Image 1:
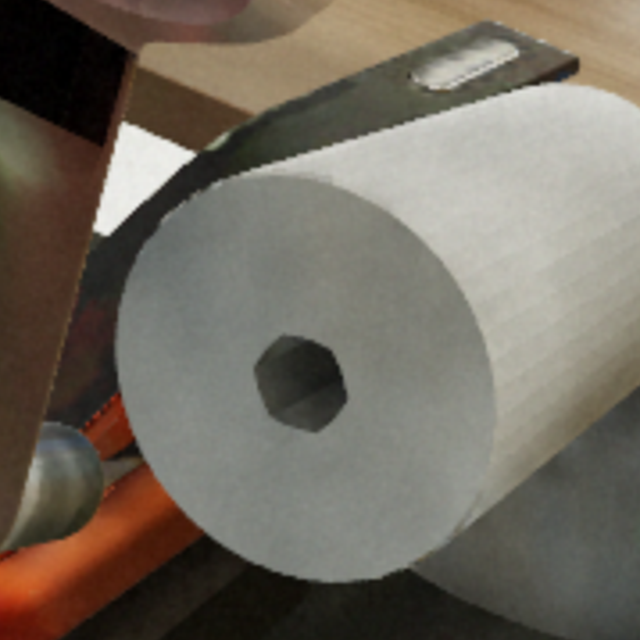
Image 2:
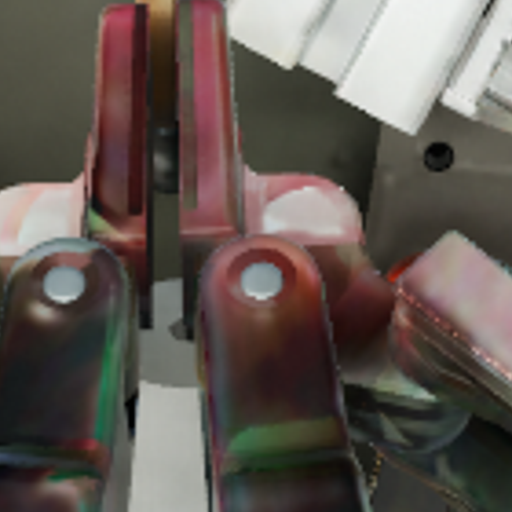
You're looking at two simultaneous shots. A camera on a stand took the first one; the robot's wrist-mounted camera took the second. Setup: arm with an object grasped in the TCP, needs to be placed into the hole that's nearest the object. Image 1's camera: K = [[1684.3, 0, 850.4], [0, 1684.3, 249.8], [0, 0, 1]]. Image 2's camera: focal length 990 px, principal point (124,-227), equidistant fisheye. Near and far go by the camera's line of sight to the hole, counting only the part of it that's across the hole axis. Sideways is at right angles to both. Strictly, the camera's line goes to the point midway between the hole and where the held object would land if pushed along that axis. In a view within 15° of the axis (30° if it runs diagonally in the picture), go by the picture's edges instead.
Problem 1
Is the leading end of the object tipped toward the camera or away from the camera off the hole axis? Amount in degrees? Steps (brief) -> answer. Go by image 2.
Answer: If it were straight, the object would be seen about 63° from end-on
It's seen about 49° from end-on
Its back end leans 63 - 49 = 14° toward the camera, so its leading end points away from the camera
=> 14 degrees away
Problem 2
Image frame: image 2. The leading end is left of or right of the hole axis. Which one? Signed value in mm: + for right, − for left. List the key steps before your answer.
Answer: Leading end at (170,182), hole at (193,329)
Gap along the axis ≈ 30.0 mm
Pushed straight in, it lands at (174,342)
Its miss has a component of 19.2 px left
Scale that way ≈ 6.24 px/mm
Offset = 19.2 / 6.24 = 3.1 mm
=> -3.1
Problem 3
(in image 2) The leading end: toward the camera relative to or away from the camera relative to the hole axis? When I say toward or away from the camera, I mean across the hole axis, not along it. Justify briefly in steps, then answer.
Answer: Image 2: leading end at (170,182), hole at (193,329)
Image 1: leading end at (60,479), hole at (300,383)
Let g be the gap along the axis, d the offset away from image 2's camera, and s the offset to the right in image 2
s ≈ -3.1 mm
In image 2 it looks 22.2 mm out along the axis: 0.81 g + 0.58 d + 0.01 s = 22.2
In image 1 it looks -1.6 mm across the axis (down is positive): 0.85 d - 0.52 s = -1.6
Solving: g = 30.2 mm, d = -3.8 mm
=> toward
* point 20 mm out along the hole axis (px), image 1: (130,475)
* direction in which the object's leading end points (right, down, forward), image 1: [0.22, 0.02, 0.98]
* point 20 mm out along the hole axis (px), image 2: (191,227)
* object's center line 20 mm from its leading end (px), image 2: (166,74)
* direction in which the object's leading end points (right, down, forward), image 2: [0.05, 0.95, 0.30]
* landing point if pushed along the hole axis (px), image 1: (335,339)
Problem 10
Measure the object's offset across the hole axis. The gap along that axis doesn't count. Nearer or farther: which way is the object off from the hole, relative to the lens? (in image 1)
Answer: Nearer
